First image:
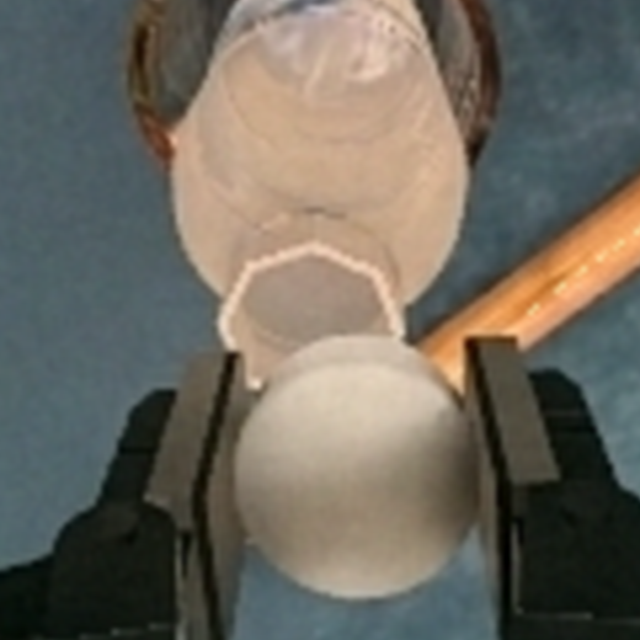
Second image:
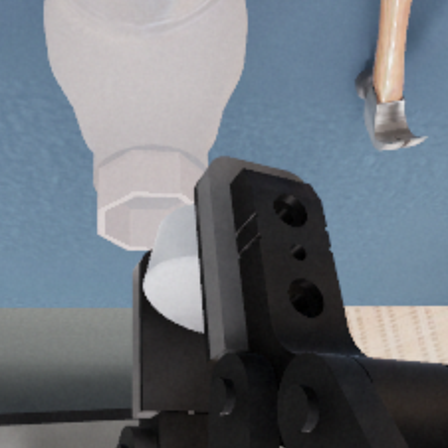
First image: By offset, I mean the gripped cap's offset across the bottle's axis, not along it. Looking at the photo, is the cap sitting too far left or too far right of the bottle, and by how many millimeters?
Too far right, 6.5 mm
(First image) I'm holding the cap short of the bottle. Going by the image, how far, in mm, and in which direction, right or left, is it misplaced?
6.5 mm, right
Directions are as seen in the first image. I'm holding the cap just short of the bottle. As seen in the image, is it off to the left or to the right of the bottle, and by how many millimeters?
To the right, 6.5 mm
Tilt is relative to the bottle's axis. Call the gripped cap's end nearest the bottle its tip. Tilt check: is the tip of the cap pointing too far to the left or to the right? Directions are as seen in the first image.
right
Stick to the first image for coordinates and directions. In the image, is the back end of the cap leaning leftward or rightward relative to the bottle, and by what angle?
Leftward, 2°
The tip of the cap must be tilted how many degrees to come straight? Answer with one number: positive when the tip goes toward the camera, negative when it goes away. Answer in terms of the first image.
+15°
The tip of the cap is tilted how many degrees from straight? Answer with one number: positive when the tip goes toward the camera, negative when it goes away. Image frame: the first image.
-15°
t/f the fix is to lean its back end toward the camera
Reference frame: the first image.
false
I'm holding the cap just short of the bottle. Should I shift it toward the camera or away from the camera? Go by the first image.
I should shift it toward the camera.
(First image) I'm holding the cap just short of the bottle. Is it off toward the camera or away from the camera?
It's off away from the camera.
